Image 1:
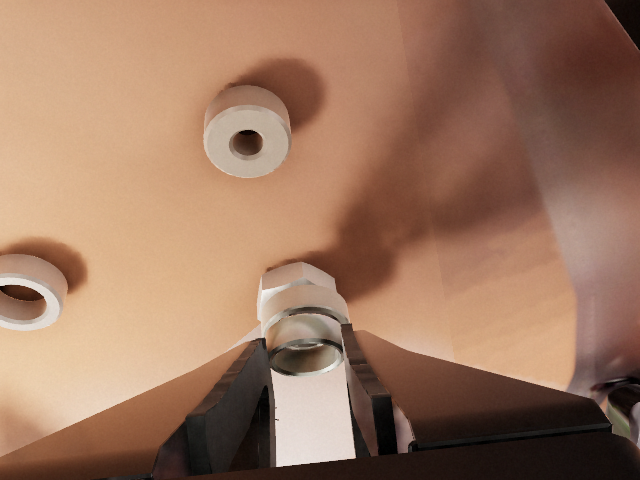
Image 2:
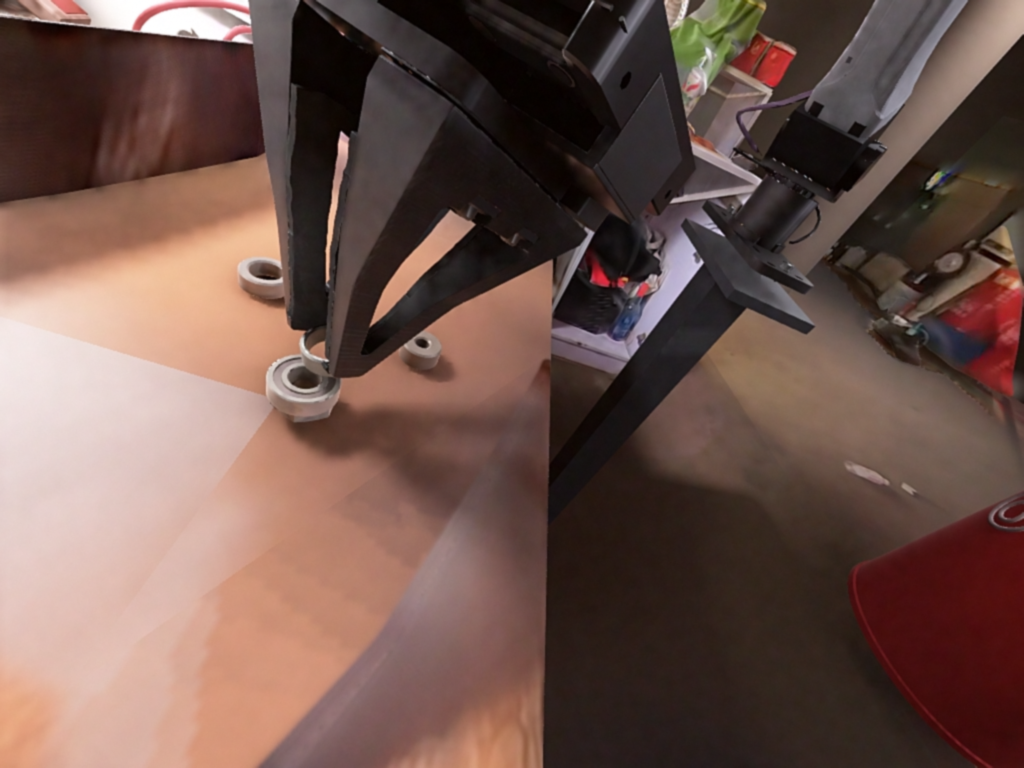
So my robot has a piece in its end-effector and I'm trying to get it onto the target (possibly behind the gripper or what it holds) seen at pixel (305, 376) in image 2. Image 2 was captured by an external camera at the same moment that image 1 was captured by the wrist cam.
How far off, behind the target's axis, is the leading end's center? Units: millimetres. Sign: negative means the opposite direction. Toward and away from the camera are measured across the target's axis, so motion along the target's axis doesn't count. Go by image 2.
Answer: 4.5
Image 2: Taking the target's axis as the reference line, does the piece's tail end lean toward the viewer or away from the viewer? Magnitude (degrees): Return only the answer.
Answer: 5 deg toward
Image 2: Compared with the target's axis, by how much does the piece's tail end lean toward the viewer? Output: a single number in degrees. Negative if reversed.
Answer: 5
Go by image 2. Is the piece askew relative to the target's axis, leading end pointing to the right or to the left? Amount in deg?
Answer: 8 deg right
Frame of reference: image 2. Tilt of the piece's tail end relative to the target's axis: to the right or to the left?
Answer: left
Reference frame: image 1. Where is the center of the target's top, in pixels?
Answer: (306, 336)
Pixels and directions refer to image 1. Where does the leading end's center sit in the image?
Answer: (304, 332)
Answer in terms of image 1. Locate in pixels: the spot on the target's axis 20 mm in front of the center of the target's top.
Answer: (313, 407)
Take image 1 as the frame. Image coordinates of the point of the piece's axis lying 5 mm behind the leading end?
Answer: (305, 352)
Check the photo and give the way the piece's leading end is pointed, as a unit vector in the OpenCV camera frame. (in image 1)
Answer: [-0.09, -0.79, 0.61]
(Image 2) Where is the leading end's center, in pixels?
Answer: (331, 357)
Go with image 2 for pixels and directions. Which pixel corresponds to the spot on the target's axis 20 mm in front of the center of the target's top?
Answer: (310, 328)
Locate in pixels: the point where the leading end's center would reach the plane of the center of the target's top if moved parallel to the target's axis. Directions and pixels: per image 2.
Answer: (330, 369)
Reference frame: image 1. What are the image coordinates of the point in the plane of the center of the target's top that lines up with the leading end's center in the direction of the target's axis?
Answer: (302, 313)
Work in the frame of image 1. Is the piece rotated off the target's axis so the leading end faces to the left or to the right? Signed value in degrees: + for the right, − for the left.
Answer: 0
